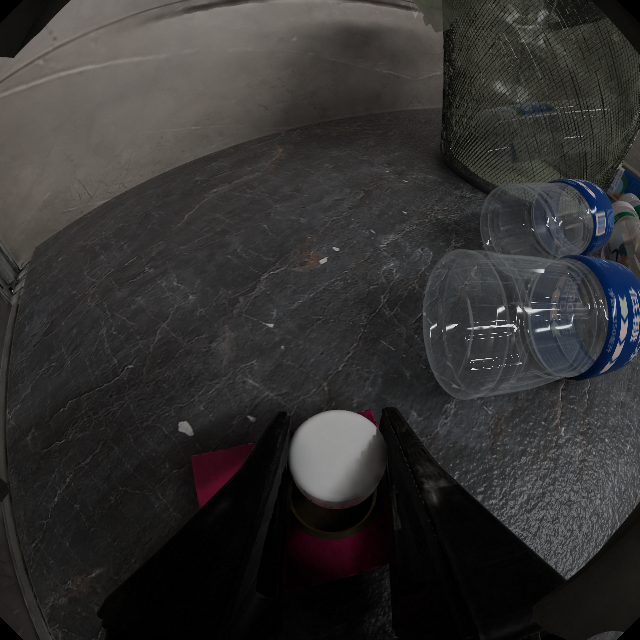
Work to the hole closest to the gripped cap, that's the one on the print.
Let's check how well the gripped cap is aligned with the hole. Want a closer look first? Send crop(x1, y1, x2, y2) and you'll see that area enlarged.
crop(150, 350, 400, 600)
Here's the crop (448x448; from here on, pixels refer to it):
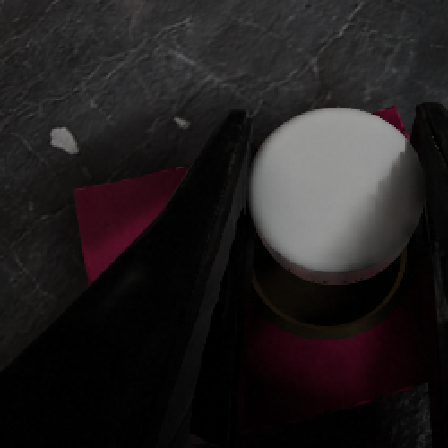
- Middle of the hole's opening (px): [326, 252]
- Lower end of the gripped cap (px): [335, 208]
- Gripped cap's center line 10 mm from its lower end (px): [335, 194]
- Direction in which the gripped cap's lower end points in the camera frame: [0.04, 0.67, 0.74]
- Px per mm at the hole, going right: 5.1

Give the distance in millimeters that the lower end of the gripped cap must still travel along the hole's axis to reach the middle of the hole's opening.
Hard to tell from nearly end-on: roughly 3 to 15 mm. A side view would help.
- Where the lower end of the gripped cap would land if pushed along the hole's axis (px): [335, 214]
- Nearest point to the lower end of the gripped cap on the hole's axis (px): [325, 249]

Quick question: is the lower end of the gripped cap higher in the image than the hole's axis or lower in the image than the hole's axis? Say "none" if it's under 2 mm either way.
Higher

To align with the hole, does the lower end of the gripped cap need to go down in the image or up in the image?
Down

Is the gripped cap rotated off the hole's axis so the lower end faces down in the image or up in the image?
Down
